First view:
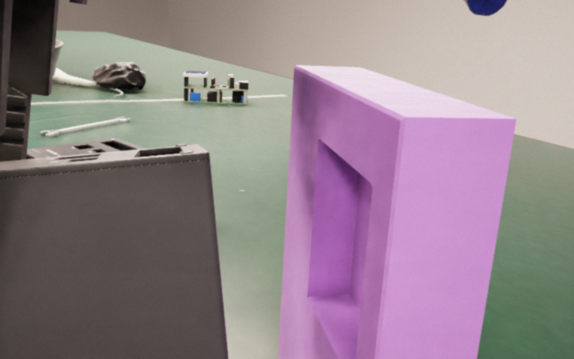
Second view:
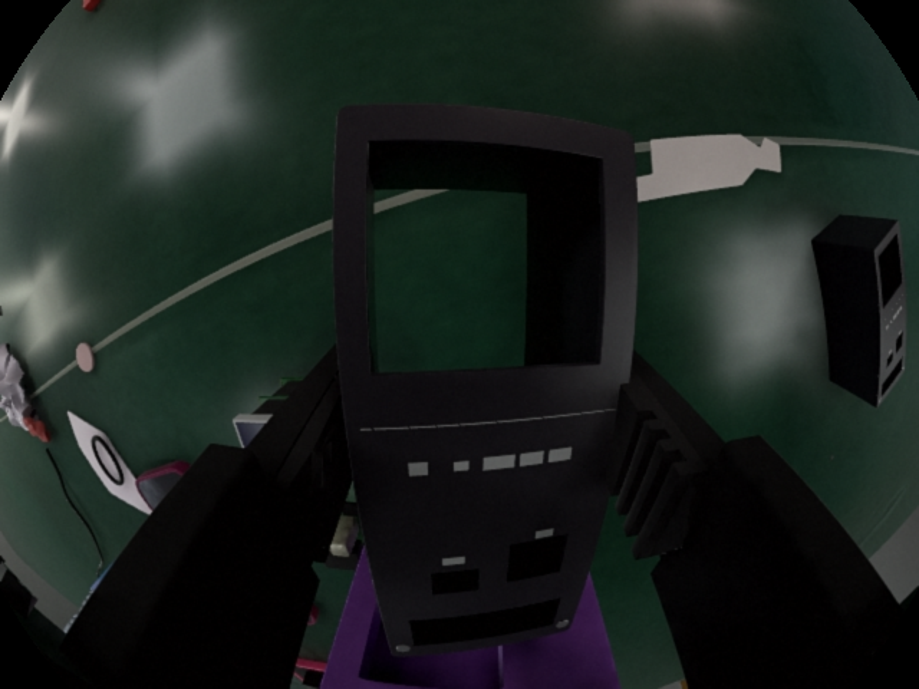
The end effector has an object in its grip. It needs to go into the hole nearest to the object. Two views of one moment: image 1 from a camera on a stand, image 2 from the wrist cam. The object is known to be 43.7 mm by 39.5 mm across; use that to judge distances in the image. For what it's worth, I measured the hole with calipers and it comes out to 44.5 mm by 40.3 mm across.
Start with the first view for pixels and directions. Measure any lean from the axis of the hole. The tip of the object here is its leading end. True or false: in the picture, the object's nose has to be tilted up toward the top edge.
False
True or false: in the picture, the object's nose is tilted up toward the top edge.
True
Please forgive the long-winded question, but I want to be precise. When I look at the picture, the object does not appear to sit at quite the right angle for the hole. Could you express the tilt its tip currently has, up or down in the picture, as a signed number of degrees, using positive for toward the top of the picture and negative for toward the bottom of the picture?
+5.2°
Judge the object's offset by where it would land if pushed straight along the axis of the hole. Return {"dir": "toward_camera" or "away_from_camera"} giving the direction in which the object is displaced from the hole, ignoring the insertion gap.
{"dir": "away_from_camera"}
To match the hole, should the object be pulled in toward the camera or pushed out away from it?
Pulled in
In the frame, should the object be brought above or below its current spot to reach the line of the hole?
Below
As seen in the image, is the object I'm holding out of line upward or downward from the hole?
upward
